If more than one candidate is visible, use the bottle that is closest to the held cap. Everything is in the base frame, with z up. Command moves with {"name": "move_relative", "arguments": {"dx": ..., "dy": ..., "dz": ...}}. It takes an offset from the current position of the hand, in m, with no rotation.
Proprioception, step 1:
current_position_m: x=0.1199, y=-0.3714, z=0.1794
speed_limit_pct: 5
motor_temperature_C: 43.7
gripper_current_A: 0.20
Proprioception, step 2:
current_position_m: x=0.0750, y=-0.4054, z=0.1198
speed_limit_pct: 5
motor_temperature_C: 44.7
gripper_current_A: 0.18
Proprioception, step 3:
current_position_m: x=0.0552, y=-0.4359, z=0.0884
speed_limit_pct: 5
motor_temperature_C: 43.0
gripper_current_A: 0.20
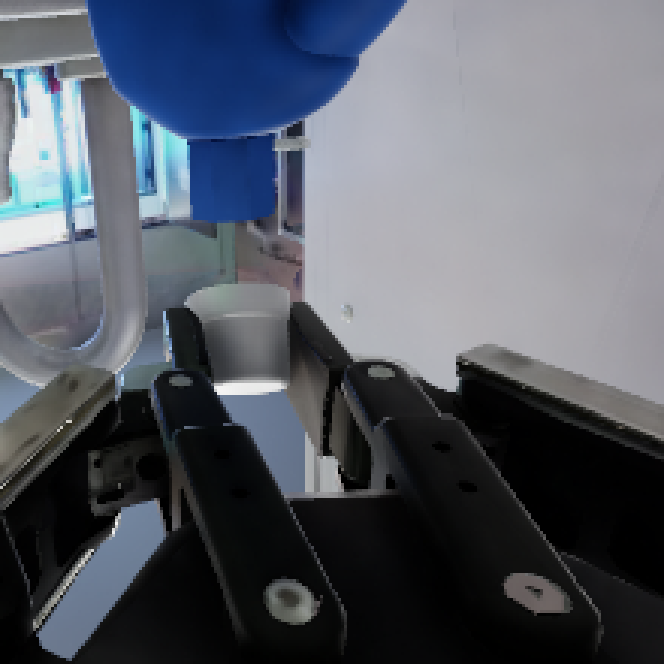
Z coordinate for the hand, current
0.0884

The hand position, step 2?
x=0.0750, y=-0.4054, z=0.1198
